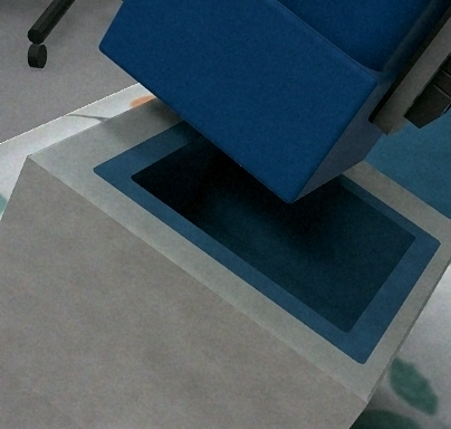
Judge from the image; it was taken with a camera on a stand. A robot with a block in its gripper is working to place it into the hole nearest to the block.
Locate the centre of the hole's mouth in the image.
[286, 210]
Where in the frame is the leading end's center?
[240, 110]
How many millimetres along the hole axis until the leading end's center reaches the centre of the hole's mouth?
10.8 mm
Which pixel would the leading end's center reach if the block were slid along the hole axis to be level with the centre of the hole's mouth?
[224, 141]
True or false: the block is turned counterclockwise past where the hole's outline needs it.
False
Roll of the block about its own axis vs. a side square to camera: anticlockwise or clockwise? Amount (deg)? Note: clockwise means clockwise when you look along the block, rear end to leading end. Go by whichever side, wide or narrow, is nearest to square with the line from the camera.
15° clockwise
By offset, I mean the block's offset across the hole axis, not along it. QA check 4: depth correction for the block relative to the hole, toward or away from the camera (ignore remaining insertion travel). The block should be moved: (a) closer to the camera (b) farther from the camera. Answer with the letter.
a
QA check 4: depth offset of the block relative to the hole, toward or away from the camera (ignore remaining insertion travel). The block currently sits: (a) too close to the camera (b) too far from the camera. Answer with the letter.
b
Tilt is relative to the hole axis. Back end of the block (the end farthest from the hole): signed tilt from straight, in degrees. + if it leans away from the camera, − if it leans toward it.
5°
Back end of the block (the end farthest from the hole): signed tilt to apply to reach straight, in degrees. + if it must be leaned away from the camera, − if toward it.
-5°
